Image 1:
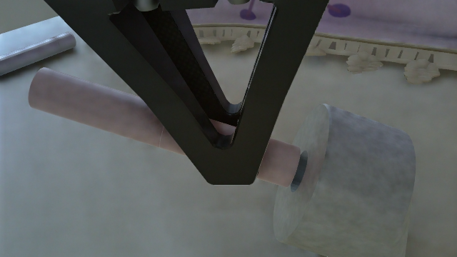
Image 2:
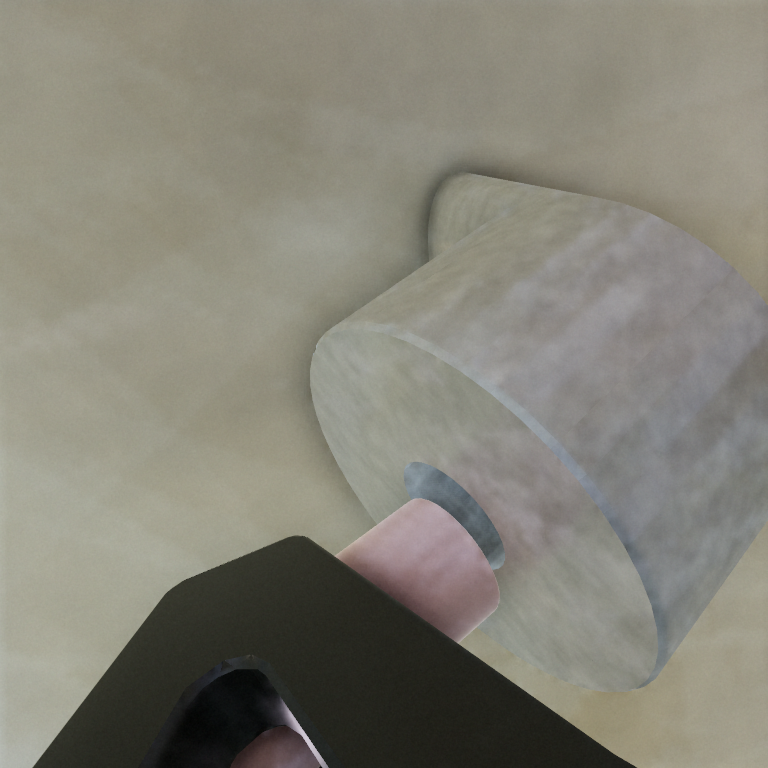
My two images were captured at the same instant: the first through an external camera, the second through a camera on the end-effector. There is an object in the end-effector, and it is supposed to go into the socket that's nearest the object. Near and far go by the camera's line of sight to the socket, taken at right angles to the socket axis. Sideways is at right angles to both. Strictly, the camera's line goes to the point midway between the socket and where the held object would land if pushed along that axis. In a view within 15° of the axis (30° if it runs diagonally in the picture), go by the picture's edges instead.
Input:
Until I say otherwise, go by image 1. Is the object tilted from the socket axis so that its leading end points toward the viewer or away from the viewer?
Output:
toward
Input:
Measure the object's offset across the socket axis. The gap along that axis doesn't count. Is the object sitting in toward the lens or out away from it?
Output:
in
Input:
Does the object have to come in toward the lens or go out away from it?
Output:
out
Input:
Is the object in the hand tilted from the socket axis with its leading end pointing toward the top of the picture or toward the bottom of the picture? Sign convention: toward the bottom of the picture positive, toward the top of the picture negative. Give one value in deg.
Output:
-0.9
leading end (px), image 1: (294,167)
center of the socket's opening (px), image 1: (298,171)
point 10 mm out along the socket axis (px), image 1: (269,161)
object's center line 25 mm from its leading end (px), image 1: (217,143)
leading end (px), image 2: (454,551)
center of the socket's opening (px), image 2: (451,516)
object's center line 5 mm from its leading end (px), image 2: (416,582)
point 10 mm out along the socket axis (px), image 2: (381,582)
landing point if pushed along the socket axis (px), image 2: (470,535)
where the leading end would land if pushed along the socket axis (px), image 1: (301,170)
